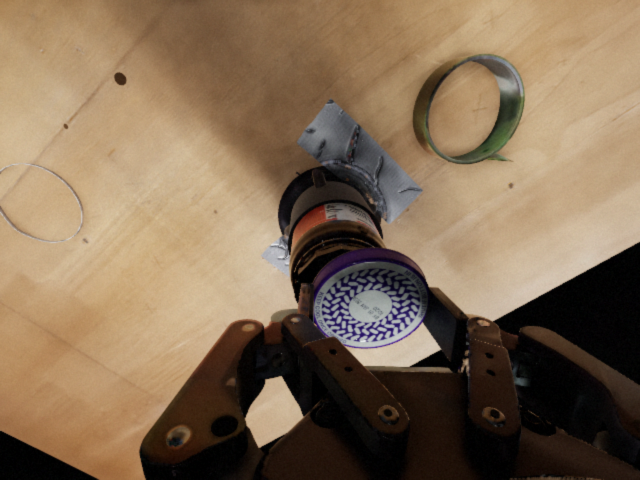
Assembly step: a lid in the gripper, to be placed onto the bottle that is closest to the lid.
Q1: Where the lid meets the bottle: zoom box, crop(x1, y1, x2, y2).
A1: crop(250, 160, 520, 430)
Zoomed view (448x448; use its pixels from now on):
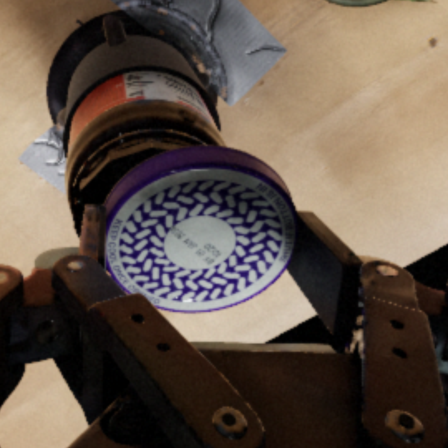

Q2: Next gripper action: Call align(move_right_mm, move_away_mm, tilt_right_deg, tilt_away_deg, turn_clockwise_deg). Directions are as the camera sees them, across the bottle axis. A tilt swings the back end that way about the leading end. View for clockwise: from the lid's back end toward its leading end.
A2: align(-13.4, 0.8, 1, -5, 0)
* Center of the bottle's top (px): (155, 221)
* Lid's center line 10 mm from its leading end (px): (200, 246)
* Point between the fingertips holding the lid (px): (193, 227)
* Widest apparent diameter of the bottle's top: 163 px
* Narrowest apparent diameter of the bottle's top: 135 px
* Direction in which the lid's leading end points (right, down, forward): [-0.01, -0.49, 0.87]
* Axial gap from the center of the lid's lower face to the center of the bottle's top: 9.2 mm
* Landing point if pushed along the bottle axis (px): (191, 211)
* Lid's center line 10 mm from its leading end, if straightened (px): (200, 244)
